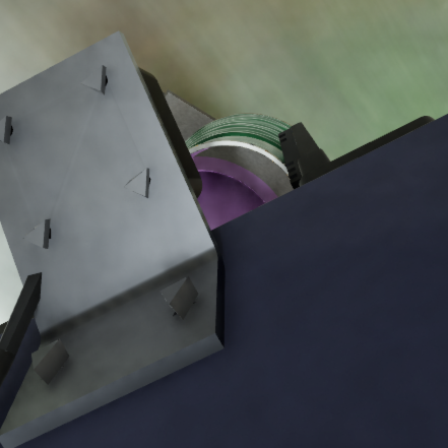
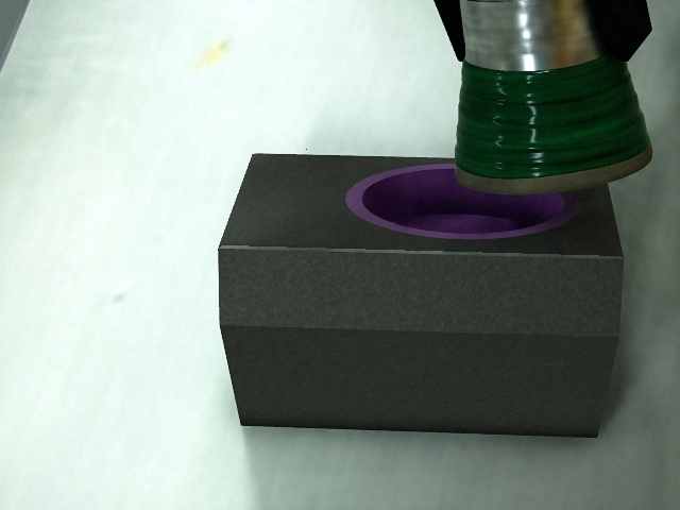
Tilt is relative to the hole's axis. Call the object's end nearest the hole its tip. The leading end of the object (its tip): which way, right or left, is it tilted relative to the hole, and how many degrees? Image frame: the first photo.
Right, 6°
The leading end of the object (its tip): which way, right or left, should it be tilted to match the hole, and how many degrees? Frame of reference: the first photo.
Left, 6°
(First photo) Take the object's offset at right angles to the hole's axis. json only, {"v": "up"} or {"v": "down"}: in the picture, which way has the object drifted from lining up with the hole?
{"v": "up"}
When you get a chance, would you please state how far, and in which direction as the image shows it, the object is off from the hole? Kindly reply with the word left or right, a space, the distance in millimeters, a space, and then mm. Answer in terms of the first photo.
right 17.6 mm
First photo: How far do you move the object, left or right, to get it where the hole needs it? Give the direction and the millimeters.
17.6 mm left
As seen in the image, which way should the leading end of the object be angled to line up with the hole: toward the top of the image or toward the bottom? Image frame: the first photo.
bottom
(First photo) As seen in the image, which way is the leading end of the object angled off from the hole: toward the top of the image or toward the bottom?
top
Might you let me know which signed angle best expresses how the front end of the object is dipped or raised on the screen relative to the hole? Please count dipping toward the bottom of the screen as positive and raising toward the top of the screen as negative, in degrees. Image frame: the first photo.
-6°
